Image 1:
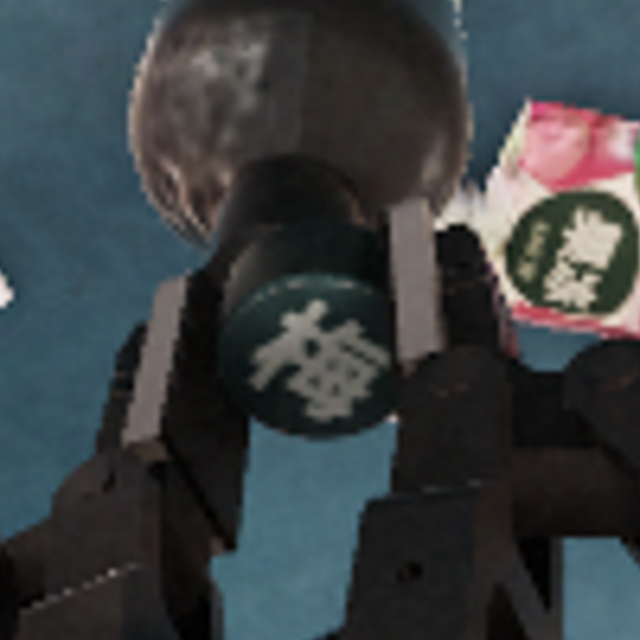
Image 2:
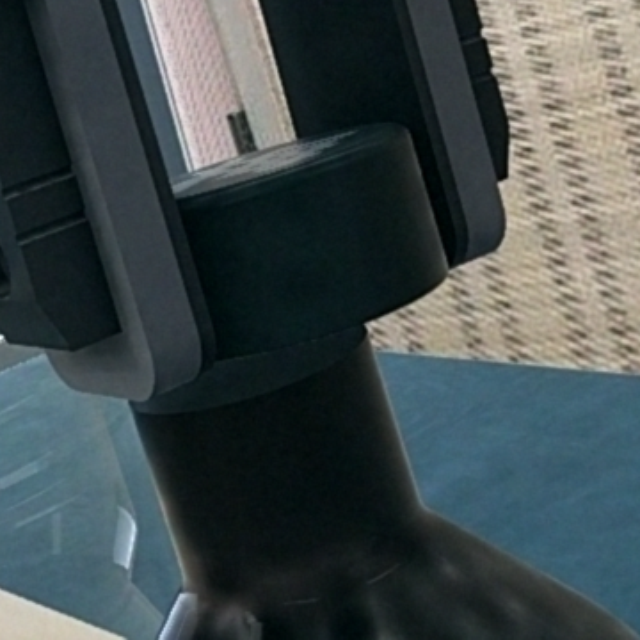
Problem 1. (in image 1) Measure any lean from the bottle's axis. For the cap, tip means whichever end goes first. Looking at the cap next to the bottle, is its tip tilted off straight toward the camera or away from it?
Its tip is tilted off away from the camera.
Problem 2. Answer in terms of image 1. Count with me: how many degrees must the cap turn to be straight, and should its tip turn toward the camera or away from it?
2 degrees, toward the camera.
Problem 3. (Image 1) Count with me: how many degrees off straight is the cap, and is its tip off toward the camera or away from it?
2 degrees, away from the camera.
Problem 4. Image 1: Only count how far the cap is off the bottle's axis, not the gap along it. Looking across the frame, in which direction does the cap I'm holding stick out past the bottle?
To the right.
